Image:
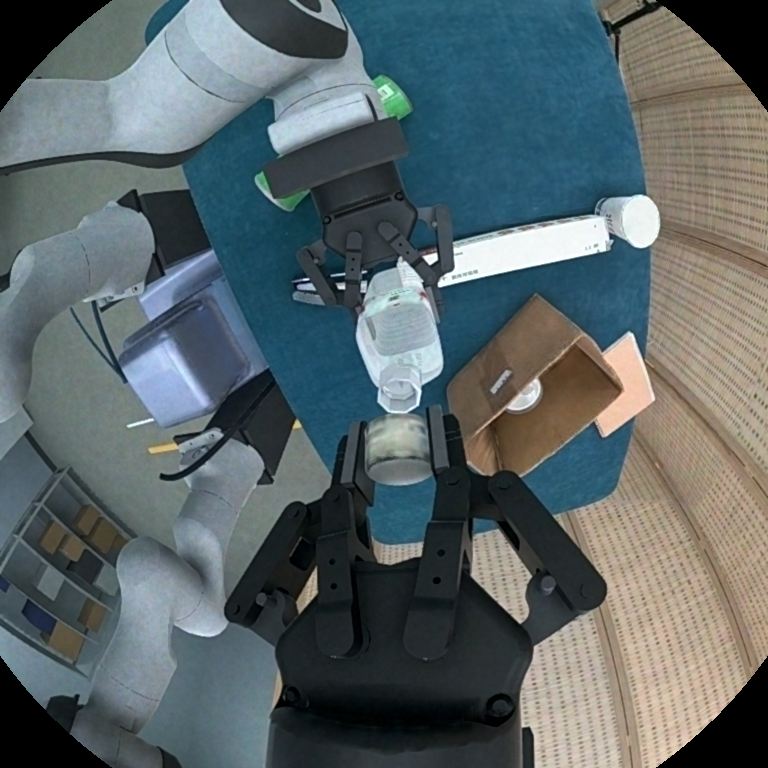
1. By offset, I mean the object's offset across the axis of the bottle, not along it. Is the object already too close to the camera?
Yes
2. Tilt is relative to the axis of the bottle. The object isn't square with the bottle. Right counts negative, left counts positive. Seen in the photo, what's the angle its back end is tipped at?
-3°
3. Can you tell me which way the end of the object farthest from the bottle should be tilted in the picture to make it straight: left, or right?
Left
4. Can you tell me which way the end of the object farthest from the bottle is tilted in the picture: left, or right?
Right
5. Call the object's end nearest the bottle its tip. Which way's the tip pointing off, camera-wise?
Toward the camera.
